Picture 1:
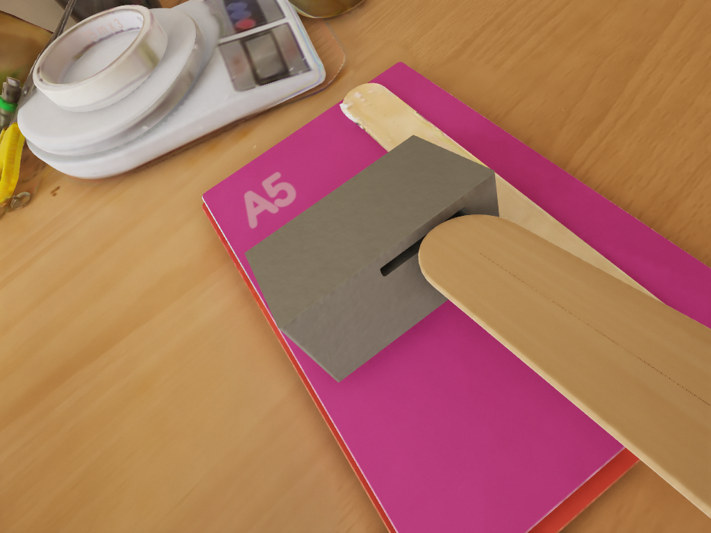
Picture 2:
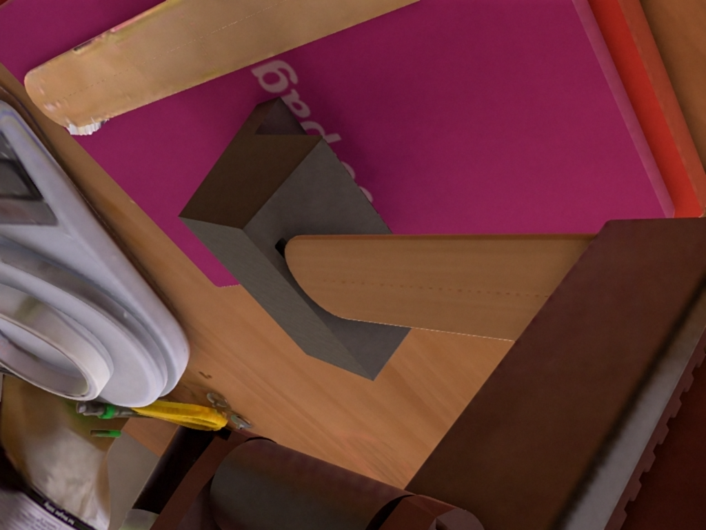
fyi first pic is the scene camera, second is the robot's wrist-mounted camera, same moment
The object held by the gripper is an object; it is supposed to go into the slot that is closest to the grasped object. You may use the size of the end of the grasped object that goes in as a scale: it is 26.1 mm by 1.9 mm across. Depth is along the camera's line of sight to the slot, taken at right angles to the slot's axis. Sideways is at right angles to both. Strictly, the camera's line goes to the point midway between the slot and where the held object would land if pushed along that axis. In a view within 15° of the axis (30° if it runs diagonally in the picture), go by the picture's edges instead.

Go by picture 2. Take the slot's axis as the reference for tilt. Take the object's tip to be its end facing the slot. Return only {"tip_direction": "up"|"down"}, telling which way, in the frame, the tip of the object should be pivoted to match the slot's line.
{"tip_direction": "up"}
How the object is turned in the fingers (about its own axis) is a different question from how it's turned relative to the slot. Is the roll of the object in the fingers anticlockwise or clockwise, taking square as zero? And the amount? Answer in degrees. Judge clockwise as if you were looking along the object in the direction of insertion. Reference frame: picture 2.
5 degrees clockwise
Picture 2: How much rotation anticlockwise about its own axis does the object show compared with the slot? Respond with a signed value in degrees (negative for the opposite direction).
-10
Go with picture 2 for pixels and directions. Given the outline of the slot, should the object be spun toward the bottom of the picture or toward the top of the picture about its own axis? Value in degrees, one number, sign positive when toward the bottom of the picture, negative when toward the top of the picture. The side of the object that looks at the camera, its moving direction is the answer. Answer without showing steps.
10
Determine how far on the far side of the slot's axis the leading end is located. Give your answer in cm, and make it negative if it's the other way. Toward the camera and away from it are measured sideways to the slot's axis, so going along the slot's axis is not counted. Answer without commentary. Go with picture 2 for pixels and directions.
-0.48
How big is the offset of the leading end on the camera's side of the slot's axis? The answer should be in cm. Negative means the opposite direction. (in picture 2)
0.48
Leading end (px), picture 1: (437,227)
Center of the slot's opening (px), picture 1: (424,241)
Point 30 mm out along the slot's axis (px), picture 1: (518,316)
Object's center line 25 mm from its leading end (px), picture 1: (524,285)
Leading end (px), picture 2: (295,275)
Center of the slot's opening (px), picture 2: (307,276)
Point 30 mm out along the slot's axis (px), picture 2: (379,295)
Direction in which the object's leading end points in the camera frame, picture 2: [-0.63, -0.03, 0.77]
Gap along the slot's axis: 0.13 cm
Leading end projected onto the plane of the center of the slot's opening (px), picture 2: (292,275)
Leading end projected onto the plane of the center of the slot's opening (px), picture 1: (434,225)
